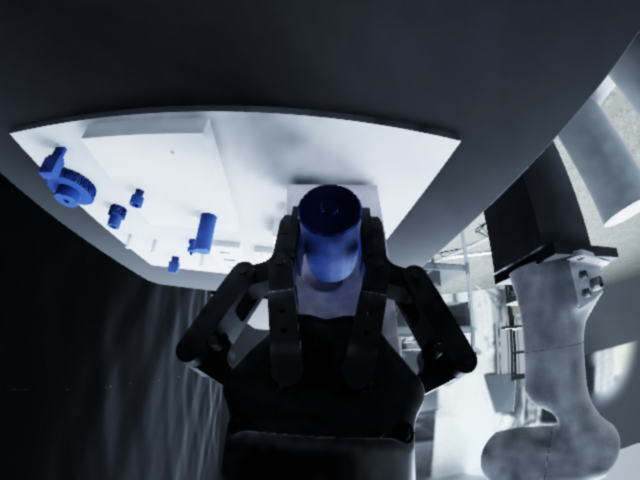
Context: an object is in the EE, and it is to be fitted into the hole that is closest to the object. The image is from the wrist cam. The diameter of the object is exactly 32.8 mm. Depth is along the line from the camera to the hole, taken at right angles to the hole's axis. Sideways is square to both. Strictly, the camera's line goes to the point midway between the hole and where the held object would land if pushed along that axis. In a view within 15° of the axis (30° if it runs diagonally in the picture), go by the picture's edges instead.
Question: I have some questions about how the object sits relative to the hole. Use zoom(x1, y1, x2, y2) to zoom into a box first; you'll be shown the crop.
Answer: zoom(270, 170, 430, 330)
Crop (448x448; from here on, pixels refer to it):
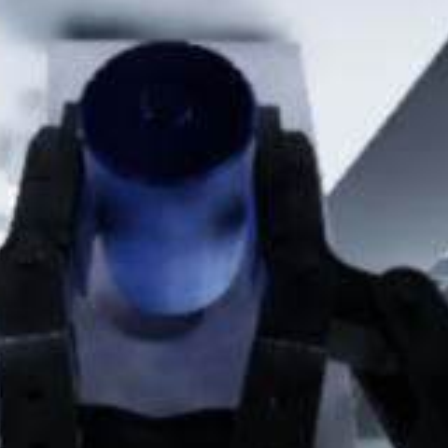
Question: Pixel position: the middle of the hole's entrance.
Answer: (151, 274)
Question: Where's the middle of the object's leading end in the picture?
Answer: (172, 253)
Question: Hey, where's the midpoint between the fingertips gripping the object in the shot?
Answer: (172, 152)
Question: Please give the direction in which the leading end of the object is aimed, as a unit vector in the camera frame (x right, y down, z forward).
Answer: [0.05, 0.50, 0.87]
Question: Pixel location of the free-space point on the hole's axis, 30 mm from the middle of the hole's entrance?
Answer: (167, 233)
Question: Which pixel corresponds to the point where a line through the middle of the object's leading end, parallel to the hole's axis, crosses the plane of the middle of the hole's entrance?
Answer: (169, 259)
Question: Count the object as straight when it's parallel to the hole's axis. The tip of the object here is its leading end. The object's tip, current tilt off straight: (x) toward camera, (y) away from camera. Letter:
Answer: x
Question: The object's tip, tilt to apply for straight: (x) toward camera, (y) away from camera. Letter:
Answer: y
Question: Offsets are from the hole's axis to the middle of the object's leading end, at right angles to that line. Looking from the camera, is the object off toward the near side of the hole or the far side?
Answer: Far side
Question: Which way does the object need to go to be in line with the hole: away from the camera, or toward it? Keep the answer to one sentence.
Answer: It needs to go toward the camera.
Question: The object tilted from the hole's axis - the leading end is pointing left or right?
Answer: Right
